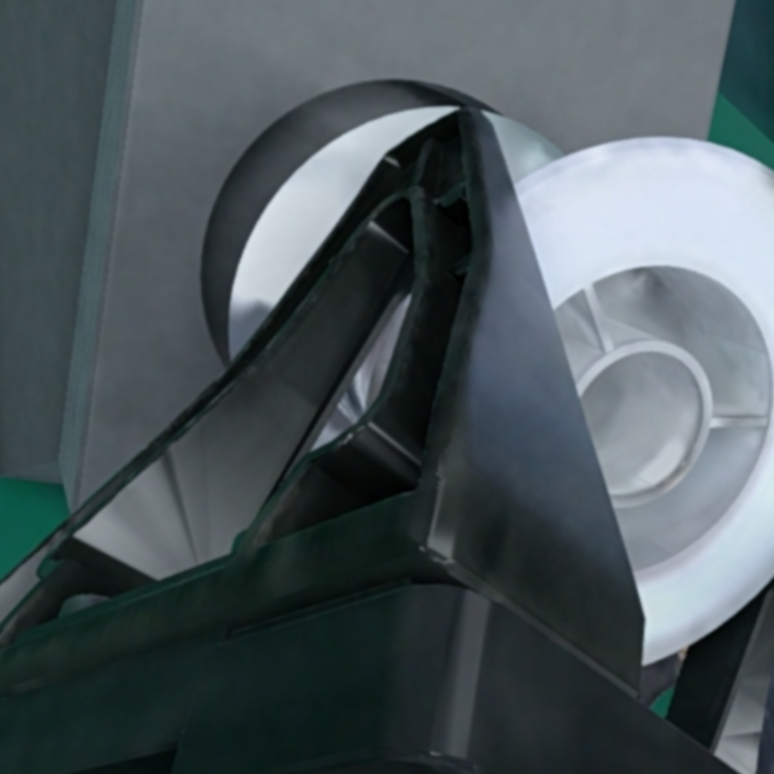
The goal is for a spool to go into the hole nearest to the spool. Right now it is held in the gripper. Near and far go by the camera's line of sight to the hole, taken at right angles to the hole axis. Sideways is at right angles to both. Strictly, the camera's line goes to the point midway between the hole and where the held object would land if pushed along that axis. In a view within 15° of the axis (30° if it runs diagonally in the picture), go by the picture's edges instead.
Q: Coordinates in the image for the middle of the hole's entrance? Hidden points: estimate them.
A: (395, 273)

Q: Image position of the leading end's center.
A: (433, 315)

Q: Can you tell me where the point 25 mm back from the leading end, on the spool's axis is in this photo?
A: (509, 360)

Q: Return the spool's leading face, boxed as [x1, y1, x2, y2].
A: [227, 106, 614, 508]

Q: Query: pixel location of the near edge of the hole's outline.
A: (221, 184)

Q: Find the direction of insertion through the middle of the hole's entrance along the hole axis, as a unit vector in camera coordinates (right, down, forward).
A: [-0.31, -0.20, 0.93]

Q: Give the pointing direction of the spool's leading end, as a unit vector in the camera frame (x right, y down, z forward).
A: [-0.40, -0.26, 0.88]

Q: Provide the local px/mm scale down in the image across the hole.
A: 5.7

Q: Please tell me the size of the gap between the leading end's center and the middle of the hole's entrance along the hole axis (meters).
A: 0.0238 m

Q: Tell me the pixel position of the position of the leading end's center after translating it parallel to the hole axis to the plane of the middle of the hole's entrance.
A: (386, 291)

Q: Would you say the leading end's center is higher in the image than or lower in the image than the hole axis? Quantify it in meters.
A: Lower, 0.0035 m

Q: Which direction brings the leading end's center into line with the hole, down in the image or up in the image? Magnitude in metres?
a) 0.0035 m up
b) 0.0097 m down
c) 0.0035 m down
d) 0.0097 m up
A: a

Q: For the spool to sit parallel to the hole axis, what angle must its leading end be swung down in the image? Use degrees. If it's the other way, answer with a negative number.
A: 1

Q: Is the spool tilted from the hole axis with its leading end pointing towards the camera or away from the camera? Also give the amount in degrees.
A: Towards, 7 degrees

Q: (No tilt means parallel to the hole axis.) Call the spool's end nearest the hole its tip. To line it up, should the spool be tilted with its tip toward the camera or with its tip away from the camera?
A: Tilt it 7° with its tip away from the camera.
